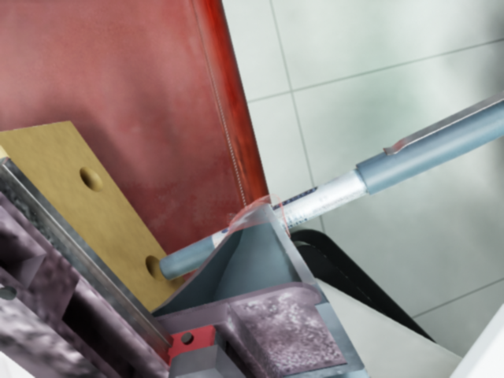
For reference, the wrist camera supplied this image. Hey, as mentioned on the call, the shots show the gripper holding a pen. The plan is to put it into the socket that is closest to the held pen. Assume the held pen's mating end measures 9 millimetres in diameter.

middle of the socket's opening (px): (155, 268)
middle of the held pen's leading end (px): (164, 270)
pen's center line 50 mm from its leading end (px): (288, 214)
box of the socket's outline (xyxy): [145, 255, 165, 281]
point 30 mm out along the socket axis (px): (218, 227)
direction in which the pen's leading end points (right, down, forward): [-0.89, 0.42, 0.17]
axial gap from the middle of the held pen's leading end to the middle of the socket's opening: 5 mm
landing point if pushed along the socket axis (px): (155, 276)
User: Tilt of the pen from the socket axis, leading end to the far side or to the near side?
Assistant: near side
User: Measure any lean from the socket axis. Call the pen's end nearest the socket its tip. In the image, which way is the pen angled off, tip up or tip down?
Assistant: Tip up
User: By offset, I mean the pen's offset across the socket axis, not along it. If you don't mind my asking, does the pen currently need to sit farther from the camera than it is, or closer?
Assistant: farther
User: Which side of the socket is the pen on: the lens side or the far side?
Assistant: the lens side
